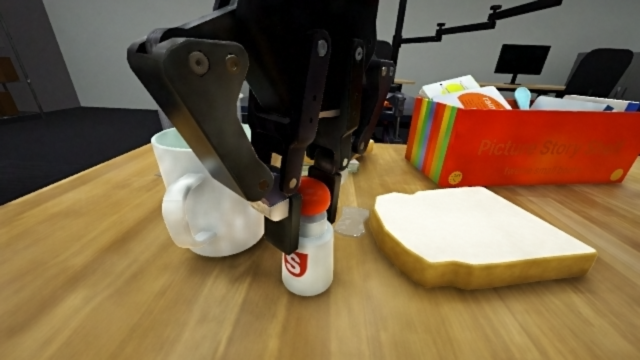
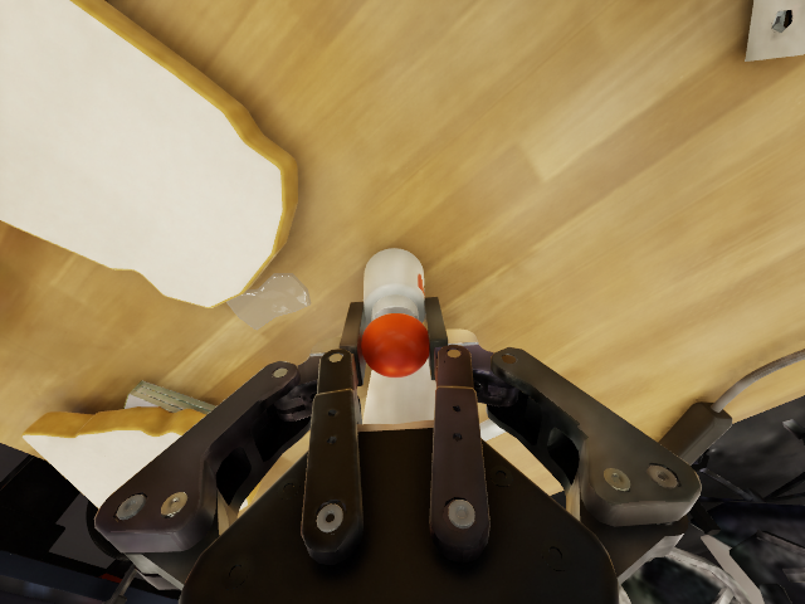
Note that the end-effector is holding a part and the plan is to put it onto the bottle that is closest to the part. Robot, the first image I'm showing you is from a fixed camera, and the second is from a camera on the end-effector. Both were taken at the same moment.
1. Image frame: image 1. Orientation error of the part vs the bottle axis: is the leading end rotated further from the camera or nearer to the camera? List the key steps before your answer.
If it were straight, the part would be seen about 60° from end-on
It's seen about 57° from end-on
Its back end leans 60 - 57 = 3° nearer to the camera, so its leading end points further from the camera
Answer: Further
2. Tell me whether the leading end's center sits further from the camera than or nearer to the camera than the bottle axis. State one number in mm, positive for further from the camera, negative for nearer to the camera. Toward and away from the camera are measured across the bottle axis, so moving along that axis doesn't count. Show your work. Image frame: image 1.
Image 1: leading end at (304, 201), bottle at (308, 212)
Image 2: leading end at (396, 341), bottle at (395, 326)
Let g be the gap along the axis, d the offset away from image 1's camera, and s the offset to the right in image 1
s ≈ -2.4 mm
In image 1 it looks 6.9 mm out along the axis: 0.84 g + 0.54 d + 0.01 s = 6.9
In image 2 it looks 0.1 mm across the axis (right is positive): -0.72 d - 0.7 s = 0.1
Solving: g = 6.8 mm, d = 2.2 mm
Answer: +2.2
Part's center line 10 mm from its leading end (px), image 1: (306, 186)
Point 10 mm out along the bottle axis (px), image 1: (309, 198)
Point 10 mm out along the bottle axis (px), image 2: (395, 340)
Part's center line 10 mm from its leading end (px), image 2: (396, 355)
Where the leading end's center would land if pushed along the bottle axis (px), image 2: (395, 332)
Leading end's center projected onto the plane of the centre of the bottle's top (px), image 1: (304, 210)
